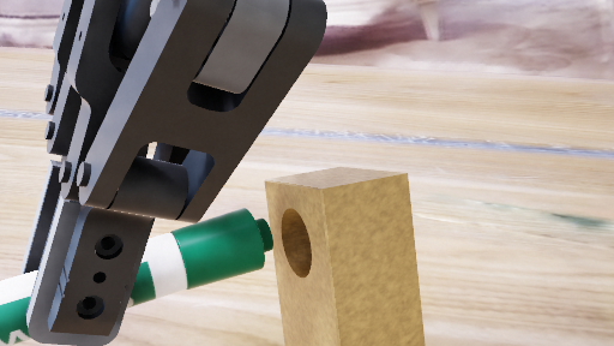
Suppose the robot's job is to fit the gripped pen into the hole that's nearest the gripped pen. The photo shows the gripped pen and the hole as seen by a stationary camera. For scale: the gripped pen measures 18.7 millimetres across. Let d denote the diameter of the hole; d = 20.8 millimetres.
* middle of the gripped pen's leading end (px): [267, 233]
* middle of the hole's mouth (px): [295, 243]
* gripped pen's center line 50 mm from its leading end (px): [96, 285]
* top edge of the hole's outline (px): [288, 208]
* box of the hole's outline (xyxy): [281, 208, 311, 277]
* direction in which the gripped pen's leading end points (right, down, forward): [0.90, -0.25, 0.36]
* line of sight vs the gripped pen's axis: 73.6°
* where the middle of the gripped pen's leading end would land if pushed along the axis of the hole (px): [287, 229]
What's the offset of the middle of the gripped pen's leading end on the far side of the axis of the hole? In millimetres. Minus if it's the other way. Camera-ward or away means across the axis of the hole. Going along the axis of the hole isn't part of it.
3.8
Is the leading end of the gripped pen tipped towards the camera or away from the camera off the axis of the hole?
towards
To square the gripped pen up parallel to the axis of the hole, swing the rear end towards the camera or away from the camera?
towards
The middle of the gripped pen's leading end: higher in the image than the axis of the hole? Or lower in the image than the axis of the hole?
higher
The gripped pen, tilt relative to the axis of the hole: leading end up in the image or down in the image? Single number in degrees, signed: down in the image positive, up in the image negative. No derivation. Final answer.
-4.8
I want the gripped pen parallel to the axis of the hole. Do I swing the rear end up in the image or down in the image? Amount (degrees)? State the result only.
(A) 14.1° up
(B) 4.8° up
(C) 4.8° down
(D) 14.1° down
B
